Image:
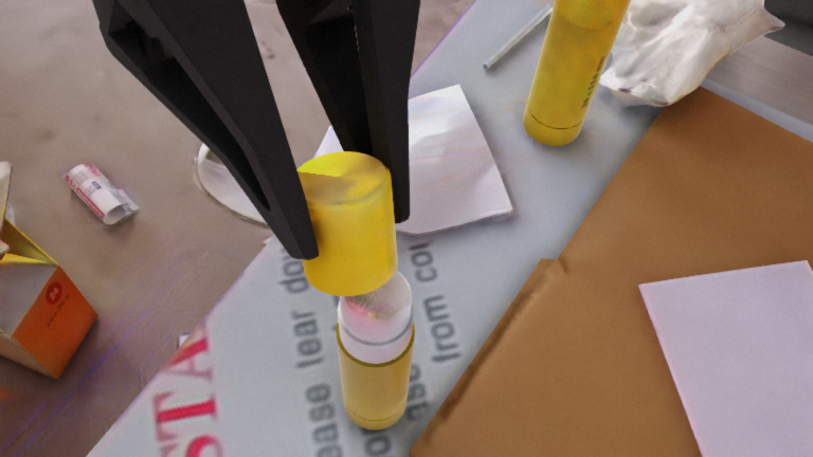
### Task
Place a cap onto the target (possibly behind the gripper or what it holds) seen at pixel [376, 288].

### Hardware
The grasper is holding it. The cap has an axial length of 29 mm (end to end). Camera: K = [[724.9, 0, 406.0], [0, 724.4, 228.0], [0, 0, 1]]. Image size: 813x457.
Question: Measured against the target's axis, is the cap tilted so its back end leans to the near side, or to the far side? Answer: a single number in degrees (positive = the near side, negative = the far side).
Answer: -21

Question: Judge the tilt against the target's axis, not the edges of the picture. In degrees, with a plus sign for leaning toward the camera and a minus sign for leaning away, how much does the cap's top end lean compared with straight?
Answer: -21°

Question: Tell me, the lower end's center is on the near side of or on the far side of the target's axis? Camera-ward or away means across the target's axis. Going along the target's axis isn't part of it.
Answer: far side

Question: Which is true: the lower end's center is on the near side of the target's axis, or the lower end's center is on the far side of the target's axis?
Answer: far side

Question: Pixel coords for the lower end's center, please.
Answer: [351, 263]

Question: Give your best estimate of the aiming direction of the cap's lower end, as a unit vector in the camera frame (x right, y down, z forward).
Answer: [0.05, 0.78, 0.62]

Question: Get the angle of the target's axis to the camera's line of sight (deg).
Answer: 27

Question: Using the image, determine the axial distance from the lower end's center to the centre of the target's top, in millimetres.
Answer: 7

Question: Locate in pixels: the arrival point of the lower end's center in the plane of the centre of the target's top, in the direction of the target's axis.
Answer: [351, 276]
